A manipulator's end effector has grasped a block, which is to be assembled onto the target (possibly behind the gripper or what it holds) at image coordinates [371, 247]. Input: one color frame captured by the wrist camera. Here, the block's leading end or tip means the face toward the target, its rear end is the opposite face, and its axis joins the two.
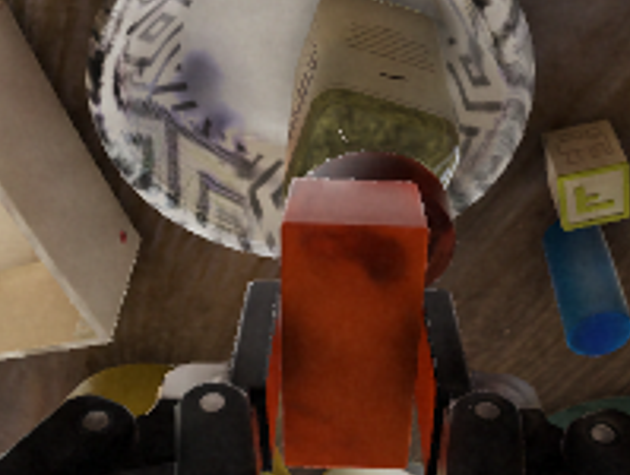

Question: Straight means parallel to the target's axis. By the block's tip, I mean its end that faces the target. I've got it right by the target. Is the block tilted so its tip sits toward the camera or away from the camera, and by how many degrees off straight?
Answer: Tip away from the camera, 20°

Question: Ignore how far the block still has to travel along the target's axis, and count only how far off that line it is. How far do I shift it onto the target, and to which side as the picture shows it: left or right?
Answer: 5.5 mm to the right

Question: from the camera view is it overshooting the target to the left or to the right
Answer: to the left

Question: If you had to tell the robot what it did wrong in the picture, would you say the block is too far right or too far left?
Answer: I'd say it's too far left.
